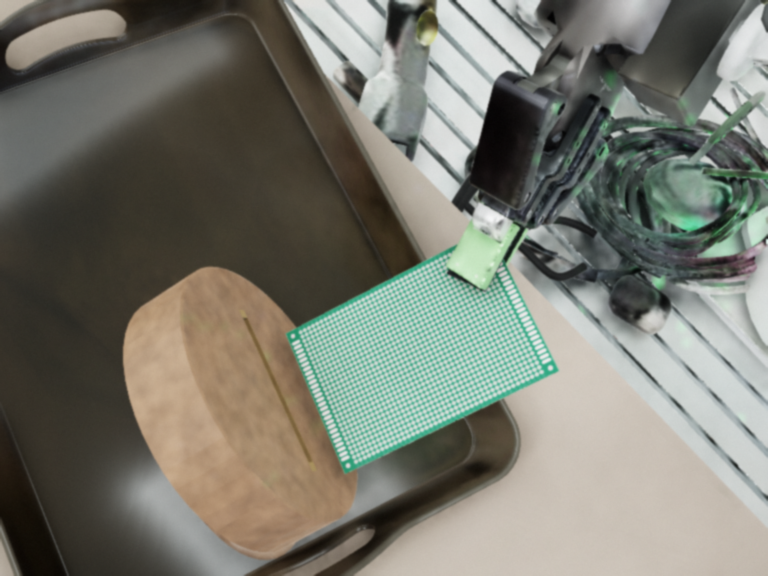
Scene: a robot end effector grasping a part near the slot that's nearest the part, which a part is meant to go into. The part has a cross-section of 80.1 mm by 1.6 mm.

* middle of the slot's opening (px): [277, 388]
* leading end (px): [314, 402]
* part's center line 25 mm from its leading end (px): [356, 381]
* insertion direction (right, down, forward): [-0.83, 0.50, 0.26]
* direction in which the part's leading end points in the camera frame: [-0.87, 0.45, 0.18]
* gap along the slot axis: 9.9 mm
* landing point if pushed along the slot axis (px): [299, 411]
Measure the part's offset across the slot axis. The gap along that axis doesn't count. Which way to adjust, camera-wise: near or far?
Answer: Near.
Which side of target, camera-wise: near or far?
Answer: Far.
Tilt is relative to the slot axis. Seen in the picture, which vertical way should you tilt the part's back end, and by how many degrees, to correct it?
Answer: Up, 3°
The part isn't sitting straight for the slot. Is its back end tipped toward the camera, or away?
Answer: Away
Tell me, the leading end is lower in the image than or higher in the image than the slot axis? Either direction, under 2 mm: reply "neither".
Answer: lower
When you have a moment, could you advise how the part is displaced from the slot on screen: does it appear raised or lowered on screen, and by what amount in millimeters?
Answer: Lowered, 16.1 mm
